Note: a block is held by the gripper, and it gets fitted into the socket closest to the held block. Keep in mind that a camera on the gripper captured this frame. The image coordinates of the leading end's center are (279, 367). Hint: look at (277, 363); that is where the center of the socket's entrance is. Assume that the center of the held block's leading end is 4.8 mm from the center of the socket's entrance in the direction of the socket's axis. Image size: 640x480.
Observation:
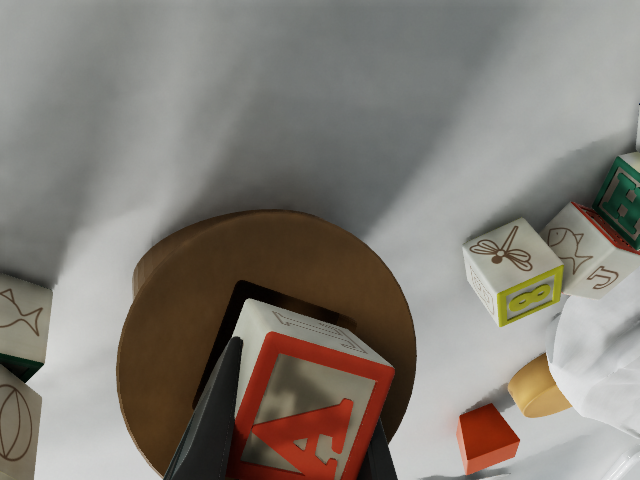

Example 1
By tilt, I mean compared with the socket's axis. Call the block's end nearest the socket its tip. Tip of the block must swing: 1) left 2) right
2
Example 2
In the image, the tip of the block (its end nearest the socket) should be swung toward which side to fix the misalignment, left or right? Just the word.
right
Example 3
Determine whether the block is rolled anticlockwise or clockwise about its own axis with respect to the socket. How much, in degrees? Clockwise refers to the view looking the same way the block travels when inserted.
0°
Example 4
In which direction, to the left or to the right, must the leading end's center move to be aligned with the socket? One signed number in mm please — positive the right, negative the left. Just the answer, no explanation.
0
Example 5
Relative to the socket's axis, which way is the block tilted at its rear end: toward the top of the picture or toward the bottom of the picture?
down
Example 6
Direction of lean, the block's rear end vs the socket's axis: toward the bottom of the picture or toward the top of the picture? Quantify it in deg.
down, 6°
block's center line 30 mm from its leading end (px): (311, 419)
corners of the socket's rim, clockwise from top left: (237, 278), (359, 319), (316, 444), (189, 410)
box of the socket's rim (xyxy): [189, 278, 359, 444]
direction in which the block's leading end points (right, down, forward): [-0.29, -0.10, 0.95]
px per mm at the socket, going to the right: 3.7
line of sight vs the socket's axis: 16°
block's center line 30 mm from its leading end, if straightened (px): (303, 404)
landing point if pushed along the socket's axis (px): (277, 363)
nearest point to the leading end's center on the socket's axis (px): (280, 367)
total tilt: 7°
